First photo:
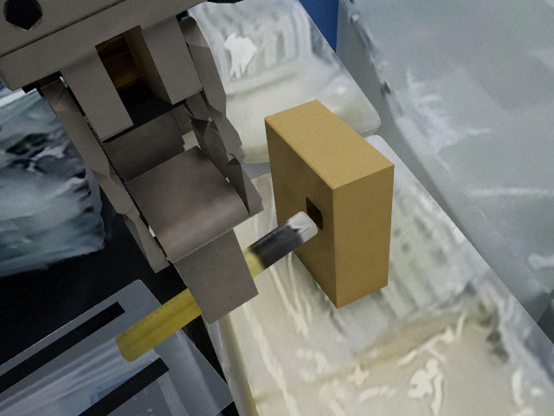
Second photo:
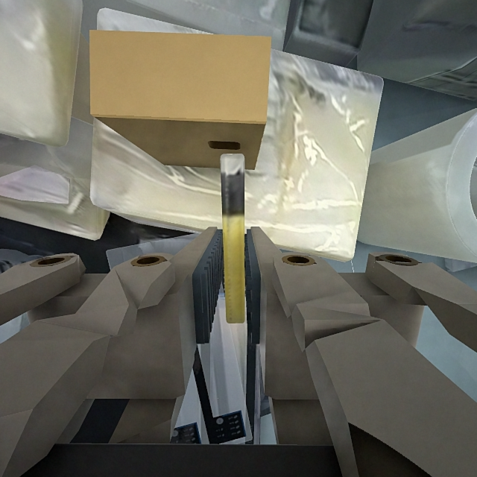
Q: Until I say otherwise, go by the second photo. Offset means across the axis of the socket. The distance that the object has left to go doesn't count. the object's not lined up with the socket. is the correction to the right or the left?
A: to the left
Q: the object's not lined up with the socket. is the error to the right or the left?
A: to the right
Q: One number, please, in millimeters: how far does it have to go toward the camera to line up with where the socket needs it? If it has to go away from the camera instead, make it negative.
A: -0.9 mm
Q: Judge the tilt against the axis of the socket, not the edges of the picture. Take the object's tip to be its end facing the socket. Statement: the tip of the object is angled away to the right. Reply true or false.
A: false
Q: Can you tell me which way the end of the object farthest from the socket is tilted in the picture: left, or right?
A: Right
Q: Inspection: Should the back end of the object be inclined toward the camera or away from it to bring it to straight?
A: The back end should be inclined 13° toward the camera.
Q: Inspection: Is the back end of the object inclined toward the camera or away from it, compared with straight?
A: The back end is inclined 13° away from the camera.
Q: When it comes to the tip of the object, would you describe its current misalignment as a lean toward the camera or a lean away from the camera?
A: Toward
